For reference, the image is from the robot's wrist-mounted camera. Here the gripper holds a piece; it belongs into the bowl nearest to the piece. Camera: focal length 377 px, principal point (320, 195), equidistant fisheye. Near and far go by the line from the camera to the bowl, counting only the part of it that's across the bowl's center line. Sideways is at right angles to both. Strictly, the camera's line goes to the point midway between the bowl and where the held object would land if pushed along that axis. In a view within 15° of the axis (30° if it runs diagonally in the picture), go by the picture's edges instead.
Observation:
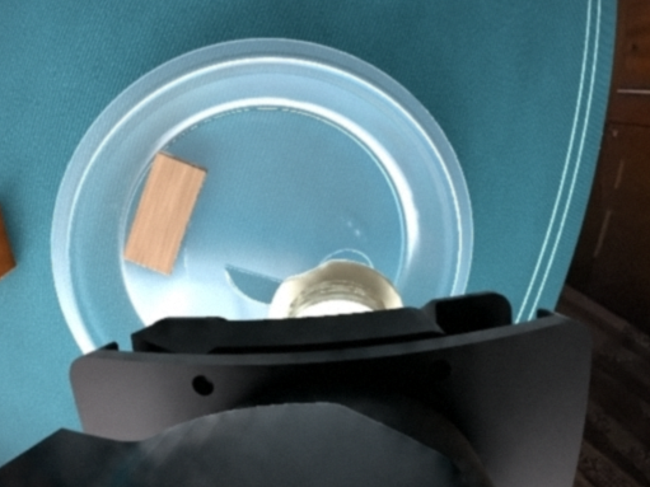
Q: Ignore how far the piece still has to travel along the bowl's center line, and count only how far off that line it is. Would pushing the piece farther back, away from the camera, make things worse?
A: Yes

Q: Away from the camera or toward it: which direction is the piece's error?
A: Away from the camera.

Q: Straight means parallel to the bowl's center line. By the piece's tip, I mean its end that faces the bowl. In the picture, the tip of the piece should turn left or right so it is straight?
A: left

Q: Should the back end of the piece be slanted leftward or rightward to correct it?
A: It should be slanted rightward.
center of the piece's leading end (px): (336, 320)
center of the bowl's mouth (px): (276, 280)
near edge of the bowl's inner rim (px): (182, 78)
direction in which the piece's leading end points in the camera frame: [0.02, -0.21, 0.98]
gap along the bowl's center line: 21 mm
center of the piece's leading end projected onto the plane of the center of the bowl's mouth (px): (325, 302)
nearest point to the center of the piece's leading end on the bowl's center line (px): (283, 298)
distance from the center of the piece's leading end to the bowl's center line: 29 mm
